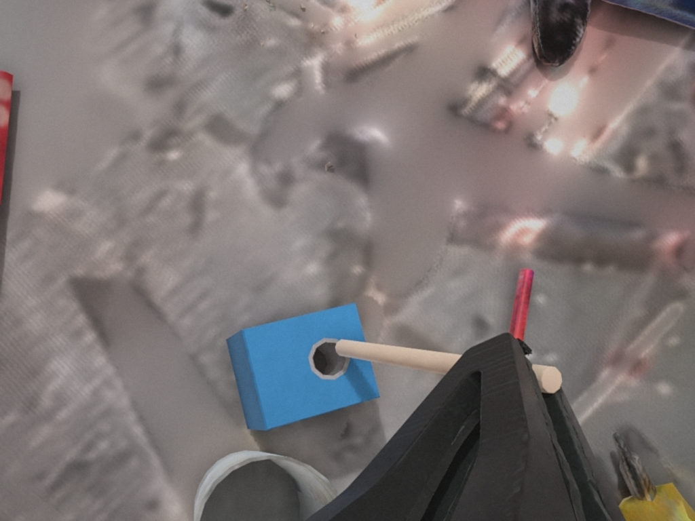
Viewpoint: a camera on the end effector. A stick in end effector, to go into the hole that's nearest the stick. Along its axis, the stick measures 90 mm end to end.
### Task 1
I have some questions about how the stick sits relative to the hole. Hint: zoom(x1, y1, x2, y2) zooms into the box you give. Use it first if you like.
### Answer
zoom(300, 320, 420, 440)
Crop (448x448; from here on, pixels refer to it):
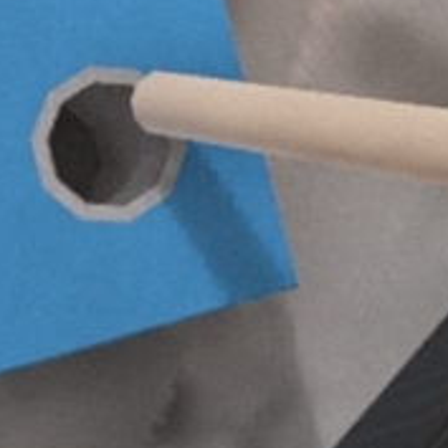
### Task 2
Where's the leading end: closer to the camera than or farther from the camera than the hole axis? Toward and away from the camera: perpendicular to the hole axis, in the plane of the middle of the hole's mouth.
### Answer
farther
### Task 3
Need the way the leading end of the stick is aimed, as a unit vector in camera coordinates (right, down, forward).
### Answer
[-0.42, 0.05, 0.91]
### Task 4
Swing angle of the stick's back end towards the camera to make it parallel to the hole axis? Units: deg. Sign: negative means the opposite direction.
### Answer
4
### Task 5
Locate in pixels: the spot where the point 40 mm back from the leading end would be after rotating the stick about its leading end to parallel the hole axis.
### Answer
[351, 45]
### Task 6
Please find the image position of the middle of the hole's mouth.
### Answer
[109, 143]
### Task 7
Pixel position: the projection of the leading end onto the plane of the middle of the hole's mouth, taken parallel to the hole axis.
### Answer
[136, 108]
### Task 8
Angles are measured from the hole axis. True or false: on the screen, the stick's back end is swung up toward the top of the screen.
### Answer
False
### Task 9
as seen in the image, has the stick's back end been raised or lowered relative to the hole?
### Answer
it's been lowered.
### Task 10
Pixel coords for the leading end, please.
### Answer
[157, 102]
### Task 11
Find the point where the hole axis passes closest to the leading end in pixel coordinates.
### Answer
[129, 138]
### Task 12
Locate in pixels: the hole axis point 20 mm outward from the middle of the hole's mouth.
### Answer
[190, 122]
